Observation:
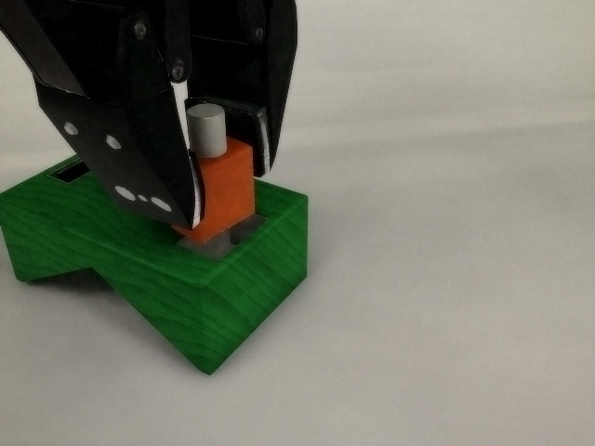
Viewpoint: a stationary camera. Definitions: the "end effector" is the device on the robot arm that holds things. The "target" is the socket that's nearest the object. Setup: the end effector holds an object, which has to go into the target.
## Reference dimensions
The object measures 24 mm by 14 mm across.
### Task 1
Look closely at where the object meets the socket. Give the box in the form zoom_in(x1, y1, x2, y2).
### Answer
zoom_in(110, 50, 390, 330)
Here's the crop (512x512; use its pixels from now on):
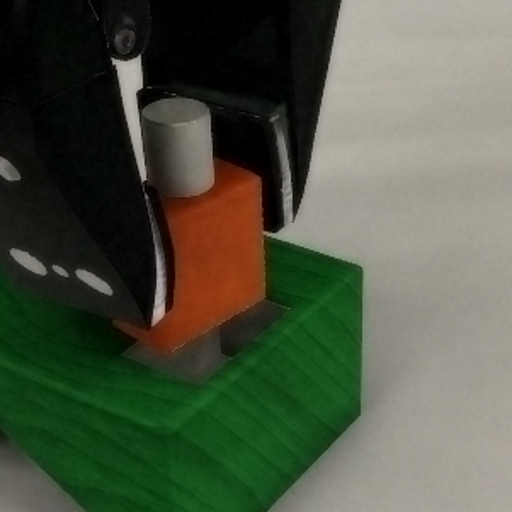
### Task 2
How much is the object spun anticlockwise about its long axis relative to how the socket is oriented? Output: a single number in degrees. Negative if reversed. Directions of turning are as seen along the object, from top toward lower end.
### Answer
-9.9
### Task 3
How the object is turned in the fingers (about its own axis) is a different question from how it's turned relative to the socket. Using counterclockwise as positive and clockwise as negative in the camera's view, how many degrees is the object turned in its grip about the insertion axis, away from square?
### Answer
-9.8°
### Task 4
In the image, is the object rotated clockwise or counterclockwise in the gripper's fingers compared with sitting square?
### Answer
clockwise
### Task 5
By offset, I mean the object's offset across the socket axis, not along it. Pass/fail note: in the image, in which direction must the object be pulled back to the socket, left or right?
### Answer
Right
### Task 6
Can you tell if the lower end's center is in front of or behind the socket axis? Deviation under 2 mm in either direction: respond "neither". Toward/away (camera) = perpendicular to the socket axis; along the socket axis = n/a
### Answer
In front
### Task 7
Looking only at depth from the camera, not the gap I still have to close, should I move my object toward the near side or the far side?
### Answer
Toward the far side.
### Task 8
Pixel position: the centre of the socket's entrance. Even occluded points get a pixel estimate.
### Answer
[207, 327]
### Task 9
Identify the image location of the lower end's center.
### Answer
[191, 316]
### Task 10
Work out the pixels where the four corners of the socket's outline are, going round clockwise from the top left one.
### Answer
[116, 351], [215, 277], [293, 304], [198, 383]
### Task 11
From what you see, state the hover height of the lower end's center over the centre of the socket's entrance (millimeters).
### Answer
4.1 mm
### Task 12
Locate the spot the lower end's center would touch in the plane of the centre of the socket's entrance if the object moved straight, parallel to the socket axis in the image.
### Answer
[193, 337]
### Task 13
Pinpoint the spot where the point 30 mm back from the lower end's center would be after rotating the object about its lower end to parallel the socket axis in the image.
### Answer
[178, 148]
